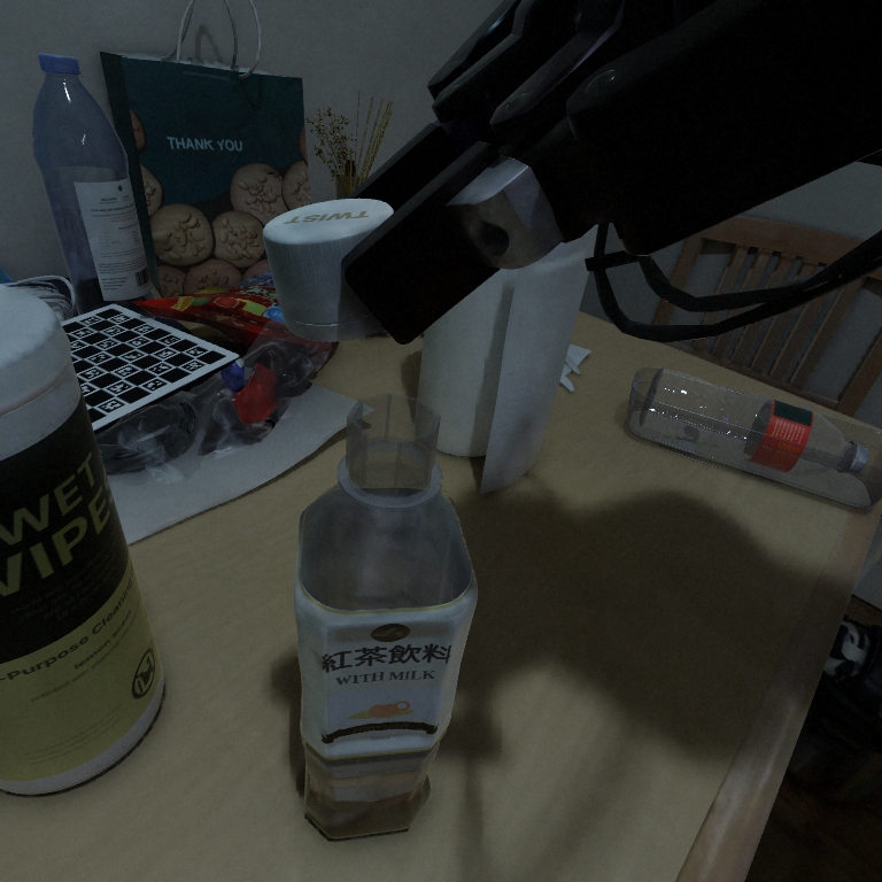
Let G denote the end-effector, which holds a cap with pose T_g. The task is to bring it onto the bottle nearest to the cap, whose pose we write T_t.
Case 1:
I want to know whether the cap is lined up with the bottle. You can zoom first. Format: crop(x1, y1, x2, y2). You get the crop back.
crop(130, 190, 520, 580)
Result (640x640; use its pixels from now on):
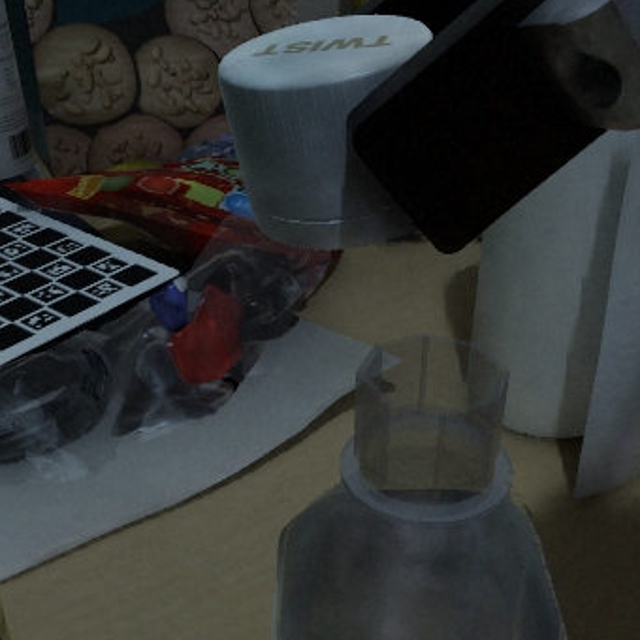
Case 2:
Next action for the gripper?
Tilt the cap's back end 14° to the right and 3° further from the camera, pivoting on its bottom. Move the cap 13.0 mm to the right and 3.4 mm further from the camera. Then push it straight on.
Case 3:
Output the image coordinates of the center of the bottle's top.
(434, 372)
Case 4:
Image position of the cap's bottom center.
(361, 196)
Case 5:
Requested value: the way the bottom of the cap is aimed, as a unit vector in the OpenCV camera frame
[0.11, 0.77, 0.62]
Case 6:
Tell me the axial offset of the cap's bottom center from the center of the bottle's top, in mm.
32.3
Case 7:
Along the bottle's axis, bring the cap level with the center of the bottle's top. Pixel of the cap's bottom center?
(357, 378)
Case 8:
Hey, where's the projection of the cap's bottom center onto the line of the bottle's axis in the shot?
(448, 194)
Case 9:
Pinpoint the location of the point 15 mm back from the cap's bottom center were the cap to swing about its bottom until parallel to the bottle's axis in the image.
(364, 93)
